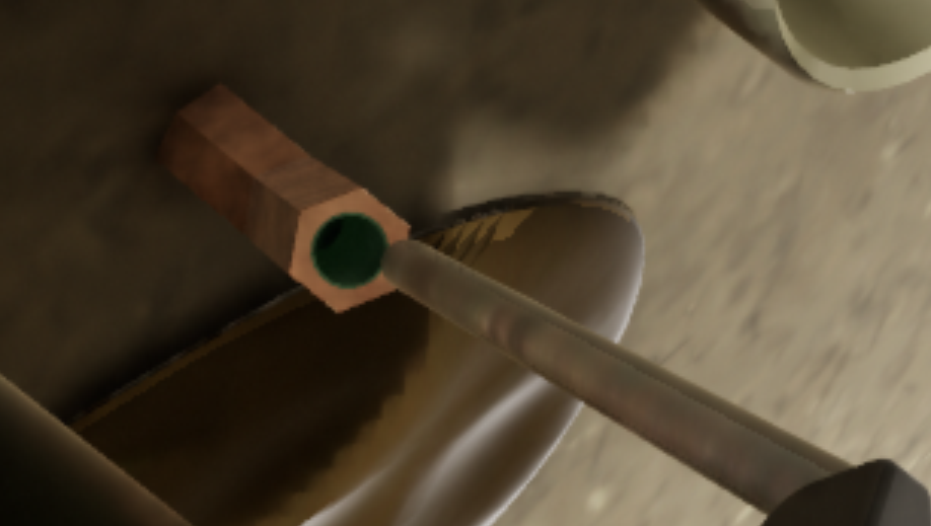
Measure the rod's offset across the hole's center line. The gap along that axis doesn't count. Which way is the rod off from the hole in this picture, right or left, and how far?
Right, 3.7 mm
